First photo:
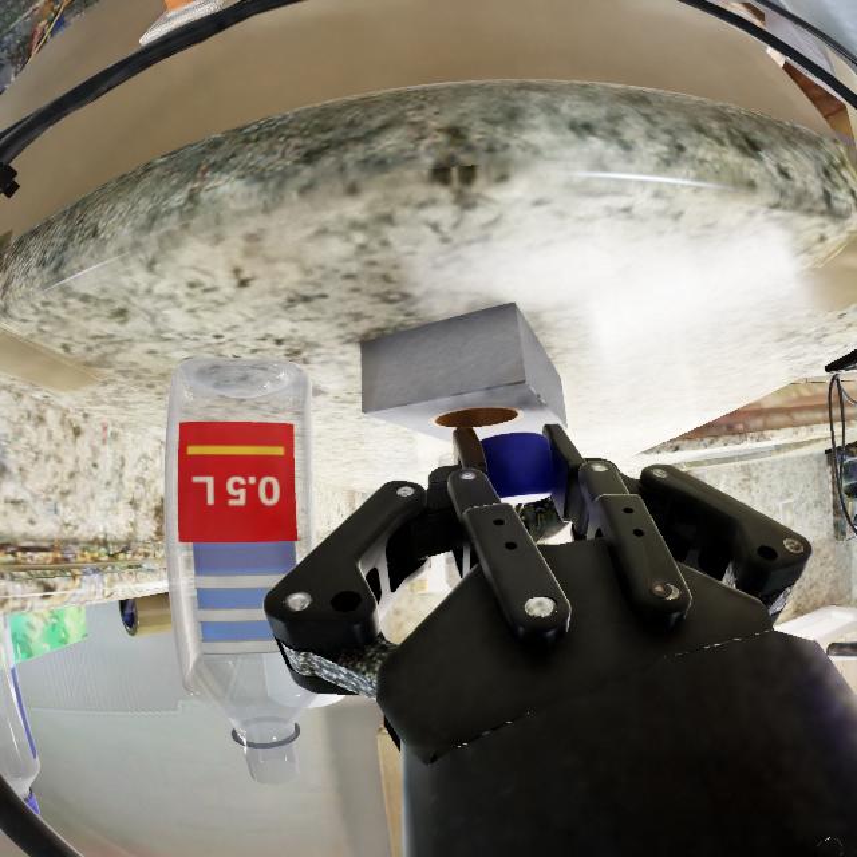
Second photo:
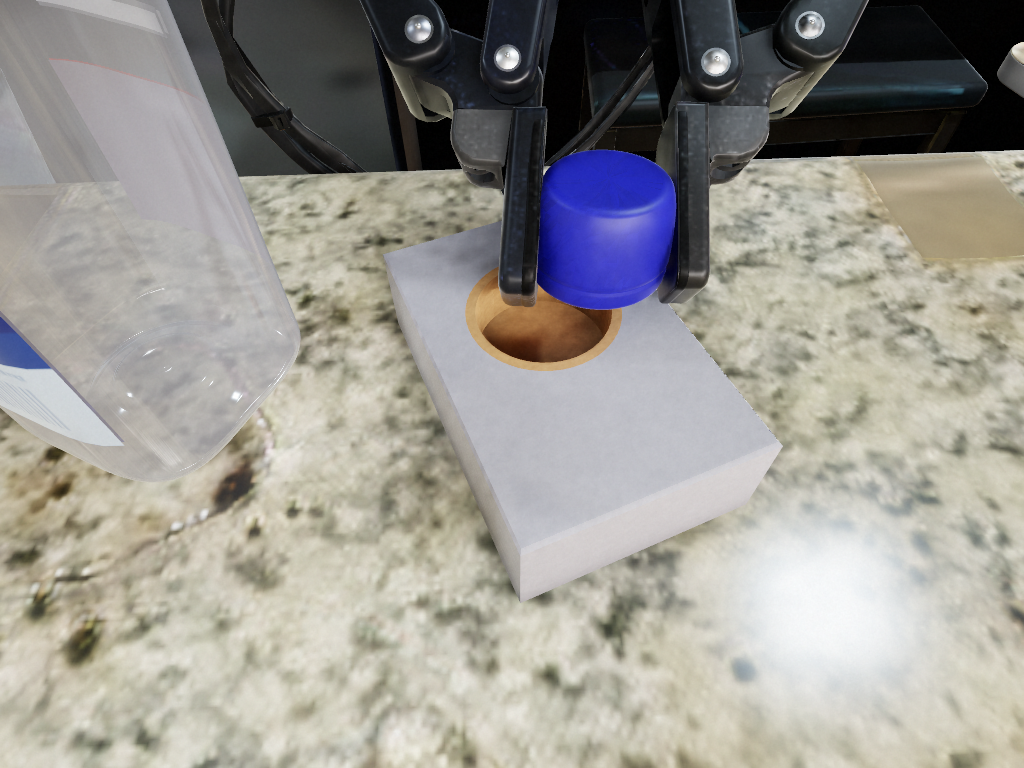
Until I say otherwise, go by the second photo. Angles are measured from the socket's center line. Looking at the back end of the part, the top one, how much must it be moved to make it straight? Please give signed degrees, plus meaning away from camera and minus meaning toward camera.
-4.4°

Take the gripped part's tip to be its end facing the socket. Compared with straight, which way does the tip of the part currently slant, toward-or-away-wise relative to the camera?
Toward the camera

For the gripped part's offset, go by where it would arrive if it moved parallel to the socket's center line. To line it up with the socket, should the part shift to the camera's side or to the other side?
the camera's side

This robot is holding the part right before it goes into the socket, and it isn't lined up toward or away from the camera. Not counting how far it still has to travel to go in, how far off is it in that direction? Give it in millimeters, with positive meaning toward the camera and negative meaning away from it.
-3.6 mm

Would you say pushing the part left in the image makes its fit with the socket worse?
No

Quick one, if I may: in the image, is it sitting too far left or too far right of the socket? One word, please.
right

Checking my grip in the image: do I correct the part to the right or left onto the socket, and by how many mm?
Left, 11.5 mm
